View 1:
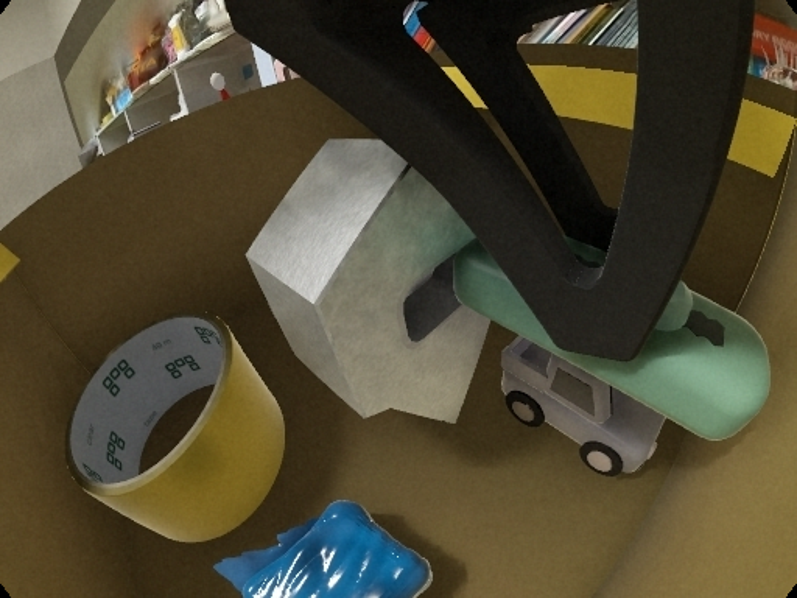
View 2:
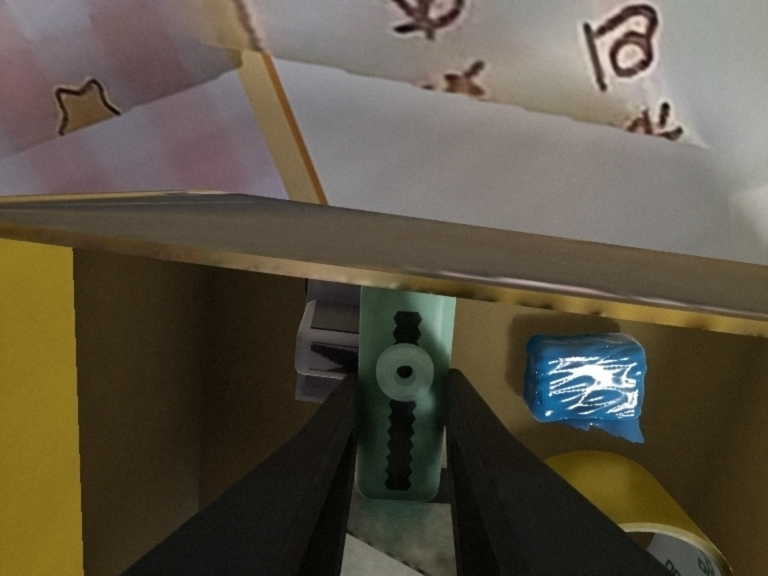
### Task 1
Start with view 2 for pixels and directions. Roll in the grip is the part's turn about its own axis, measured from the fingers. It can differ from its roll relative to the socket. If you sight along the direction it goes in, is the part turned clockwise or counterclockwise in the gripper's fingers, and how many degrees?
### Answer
Counterclockwise, 2 degrees

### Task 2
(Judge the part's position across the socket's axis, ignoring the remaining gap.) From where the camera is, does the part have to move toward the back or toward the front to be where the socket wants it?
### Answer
back

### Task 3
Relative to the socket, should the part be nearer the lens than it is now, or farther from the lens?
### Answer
Farther

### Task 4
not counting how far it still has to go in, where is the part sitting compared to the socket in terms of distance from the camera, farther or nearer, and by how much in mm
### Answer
nearer, 5 mm

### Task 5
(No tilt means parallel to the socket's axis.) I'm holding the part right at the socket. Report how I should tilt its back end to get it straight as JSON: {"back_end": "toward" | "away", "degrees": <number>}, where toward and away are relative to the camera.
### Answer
{"back_end": "toward", "degrees": 4}

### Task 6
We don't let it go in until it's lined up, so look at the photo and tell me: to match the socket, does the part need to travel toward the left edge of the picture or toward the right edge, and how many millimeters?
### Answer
Toward the right edge, 11 mm

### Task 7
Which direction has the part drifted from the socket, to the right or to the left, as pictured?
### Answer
It has drifted to the left.
